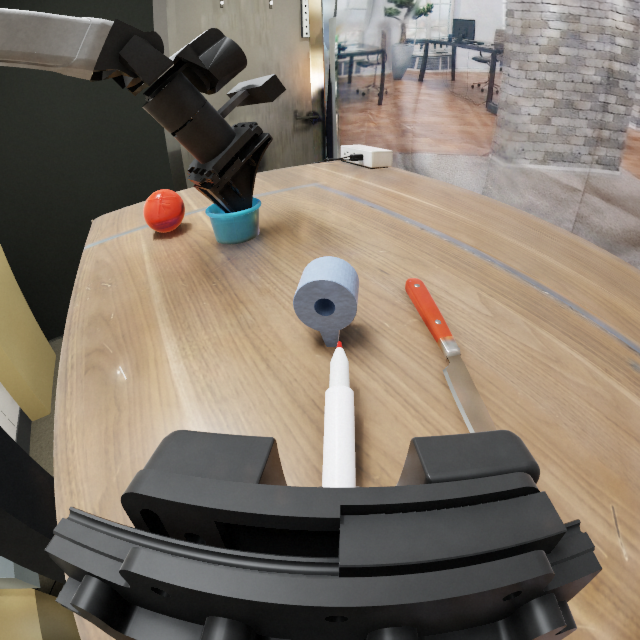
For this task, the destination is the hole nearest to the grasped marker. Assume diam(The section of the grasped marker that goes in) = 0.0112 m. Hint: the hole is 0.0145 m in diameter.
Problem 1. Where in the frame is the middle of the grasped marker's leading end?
[339, 341]
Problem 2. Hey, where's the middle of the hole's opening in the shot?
[324, 307]
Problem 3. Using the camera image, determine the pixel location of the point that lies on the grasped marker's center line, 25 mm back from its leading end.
[339, 373]
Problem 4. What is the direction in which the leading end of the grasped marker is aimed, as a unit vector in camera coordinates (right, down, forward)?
[0.04, -0.71, 0.70]
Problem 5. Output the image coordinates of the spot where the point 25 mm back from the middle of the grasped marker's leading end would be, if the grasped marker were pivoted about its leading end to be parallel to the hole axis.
[335, 369]
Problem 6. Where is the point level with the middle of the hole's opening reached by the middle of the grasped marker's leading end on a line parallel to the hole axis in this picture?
[342, 317]
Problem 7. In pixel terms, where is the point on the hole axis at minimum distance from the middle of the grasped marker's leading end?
[319, 330]
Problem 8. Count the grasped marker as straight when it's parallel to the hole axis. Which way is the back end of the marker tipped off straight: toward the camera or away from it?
The back end is tipped away from the camera.
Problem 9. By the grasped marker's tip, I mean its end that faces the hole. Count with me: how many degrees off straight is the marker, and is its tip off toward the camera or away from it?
7 degrees, toward the camera.
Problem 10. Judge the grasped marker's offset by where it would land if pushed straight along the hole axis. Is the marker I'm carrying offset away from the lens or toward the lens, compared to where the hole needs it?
It's offset away from the lens.
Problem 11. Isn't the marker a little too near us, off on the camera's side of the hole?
No
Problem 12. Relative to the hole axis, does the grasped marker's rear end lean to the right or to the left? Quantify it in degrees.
7 degrees right
